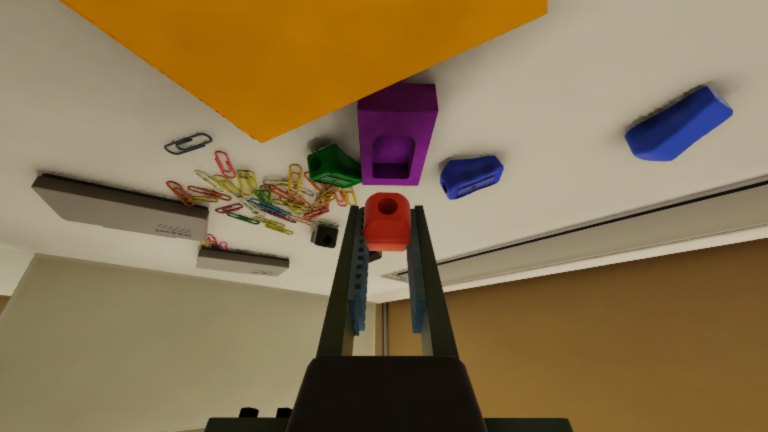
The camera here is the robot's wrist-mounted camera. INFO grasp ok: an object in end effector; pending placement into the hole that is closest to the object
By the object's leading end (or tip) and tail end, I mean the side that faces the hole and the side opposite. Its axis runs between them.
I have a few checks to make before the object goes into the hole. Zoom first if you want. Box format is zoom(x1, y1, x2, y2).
zoom(270, 90, 480, 300)
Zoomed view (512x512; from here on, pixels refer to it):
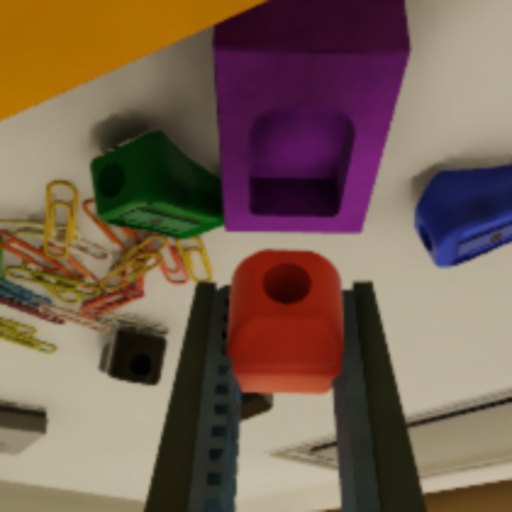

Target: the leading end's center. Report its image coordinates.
[285, 305]

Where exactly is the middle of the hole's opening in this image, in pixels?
[298, 168]

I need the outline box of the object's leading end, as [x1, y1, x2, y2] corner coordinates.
[232, 249, 340, 351]

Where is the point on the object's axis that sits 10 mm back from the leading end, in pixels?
[284, 352]

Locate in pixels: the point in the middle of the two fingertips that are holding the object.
[284, 333]

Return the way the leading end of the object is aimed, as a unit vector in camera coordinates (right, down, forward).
[0.02, -0.84, 0.54]

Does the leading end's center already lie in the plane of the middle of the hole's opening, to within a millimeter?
no

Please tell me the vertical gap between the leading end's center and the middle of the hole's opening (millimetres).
33

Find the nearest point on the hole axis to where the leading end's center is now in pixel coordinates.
[302, 309]

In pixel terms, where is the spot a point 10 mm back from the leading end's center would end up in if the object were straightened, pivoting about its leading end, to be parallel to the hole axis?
[285, 355]

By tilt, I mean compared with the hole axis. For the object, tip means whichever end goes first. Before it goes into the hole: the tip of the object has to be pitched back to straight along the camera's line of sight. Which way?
Toward the lens

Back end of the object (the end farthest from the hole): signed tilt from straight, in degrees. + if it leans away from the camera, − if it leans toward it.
-7°

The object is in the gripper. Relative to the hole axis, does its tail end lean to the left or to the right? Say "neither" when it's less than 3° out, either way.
neither

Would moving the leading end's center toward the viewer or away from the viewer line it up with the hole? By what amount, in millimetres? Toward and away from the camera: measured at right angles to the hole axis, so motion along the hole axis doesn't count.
2 mm away

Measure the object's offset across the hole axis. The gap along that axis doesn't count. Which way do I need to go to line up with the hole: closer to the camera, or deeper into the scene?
Deeper into the scene.

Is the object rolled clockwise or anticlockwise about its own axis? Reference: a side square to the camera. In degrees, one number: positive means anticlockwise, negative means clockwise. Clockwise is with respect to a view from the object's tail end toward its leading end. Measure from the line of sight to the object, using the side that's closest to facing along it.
-1

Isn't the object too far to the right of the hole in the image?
No

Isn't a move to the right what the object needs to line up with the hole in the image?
Yes
